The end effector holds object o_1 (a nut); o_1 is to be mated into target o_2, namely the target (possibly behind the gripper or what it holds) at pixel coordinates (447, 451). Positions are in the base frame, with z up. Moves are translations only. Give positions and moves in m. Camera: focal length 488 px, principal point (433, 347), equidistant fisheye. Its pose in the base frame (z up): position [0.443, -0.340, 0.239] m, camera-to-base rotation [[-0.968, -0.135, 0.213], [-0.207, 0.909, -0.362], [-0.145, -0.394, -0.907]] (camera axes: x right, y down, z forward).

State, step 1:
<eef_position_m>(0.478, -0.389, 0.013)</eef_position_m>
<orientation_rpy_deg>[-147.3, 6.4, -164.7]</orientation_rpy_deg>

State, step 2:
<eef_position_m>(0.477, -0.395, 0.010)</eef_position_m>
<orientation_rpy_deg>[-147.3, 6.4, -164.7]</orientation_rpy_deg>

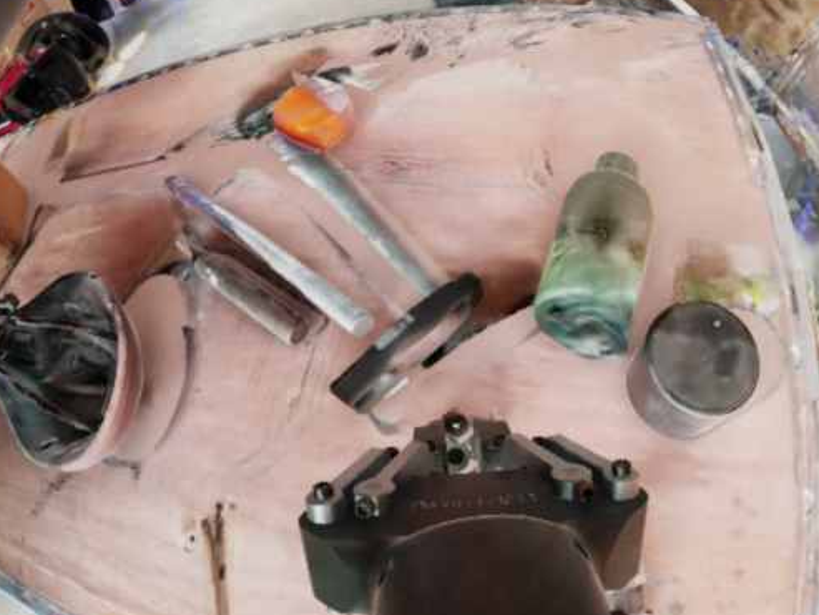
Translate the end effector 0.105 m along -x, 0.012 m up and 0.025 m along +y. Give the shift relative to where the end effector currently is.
(-0.105, 0.025, 0.012)
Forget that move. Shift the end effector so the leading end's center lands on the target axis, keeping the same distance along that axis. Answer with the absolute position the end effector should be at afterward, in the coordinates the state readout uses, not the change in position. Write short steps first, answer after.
Now at (0.477, -0.395, 0.010)
Move by (0.005, 0.009, 0.000)
x: 0.477 + 0.005 = 0.482
y: -0.395 + 0.009 = -0.386
z: 0.010 + 0.000 = 0.010
Answer: (0.482, -0.386, 0.010)
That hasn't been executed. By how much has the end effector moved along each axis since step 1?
(-0.001, -0.006, -0.003)
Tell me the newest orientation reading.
[-147.3, 6.4, -164.7]
